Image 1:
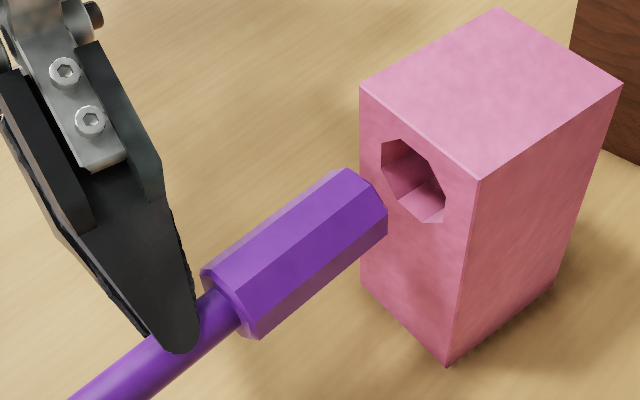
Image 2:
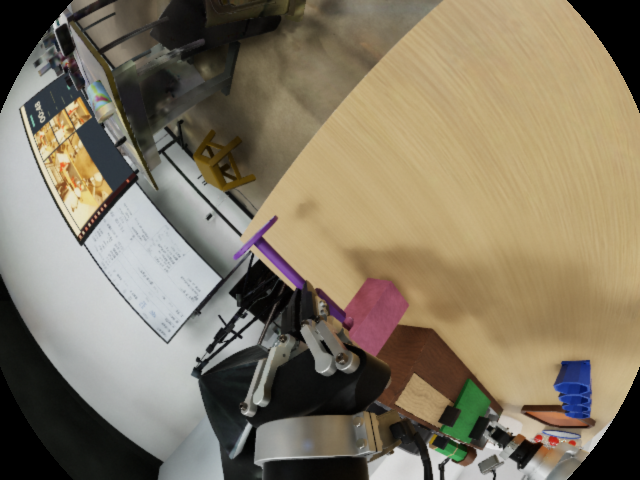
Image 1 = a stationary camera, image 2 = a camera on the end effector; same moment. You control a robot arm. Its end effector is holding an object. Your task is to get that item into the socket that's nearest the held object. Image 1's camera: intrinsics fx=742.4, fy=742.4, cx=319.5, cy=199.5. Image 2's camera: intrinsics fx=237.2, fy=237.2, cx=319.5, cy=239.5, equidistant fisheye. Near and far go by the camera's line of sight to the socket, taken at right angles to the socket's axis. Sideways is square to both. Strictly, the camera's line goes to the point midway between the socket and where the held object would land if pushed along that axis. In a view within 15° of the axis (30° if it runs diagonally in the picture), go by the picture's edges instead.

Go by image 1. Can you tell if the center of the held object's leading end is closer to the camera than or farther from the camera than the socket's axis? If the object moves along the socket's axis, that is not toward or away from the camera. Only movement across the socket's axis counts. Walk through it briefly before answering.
Image 1: leading end at [362, 199], socket at [411, 182]
Image 2: leading end at [339, 320], socket at [344, 325]
Let g be the gap along the axis, d the offset away from image 1's camera, and s the offset downward in image 1
s ≈ -2.8 mm
In image 1 it looks 11.6 mm out along the axis: 0.88 g + 0.47 d = 11.6
In image 2 it looks 0.4 mm across the axis (right is positive): 0.93 d + 0.37 s = 0.4
Solving: g = 12.4 mm, d = 1.5 mm
=> Farther

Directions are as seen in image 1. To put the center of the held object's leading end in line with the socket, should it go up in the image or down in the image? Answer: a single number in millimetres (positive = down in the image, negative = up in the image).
2.8

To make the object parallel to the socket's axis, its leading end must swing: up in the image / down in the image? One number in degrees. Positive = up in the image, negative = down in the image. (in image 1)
-5

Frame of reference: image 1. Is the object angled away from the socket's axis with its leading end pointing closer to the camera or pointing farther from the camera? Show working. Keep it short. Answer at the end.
If it were straight, the object would be seen about 66° from end-on
It's seen about 64° from end-on
Its rear end leans 66 - 64 = 2° closer to the camera, so its leading end points farther from the camera
=> Farther
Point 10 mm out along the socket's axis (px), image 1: [378, 203]
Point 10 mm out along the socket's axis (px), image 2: [339, 320]
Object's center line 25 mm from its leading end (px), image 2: [322, 304]
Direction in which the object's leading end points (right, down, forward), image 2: [0.66, 0.72, 0.23]
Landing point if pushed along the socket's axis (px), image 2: [346, 326]
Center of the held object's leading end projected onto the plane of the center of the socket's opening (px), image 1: [402, 173]

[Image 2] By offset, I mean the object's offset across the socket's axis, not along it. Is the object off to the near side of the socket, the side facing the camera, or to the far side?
near

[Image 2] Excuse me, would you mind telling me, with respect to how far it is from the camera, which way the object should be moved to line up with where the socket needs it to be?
Farther from the camera
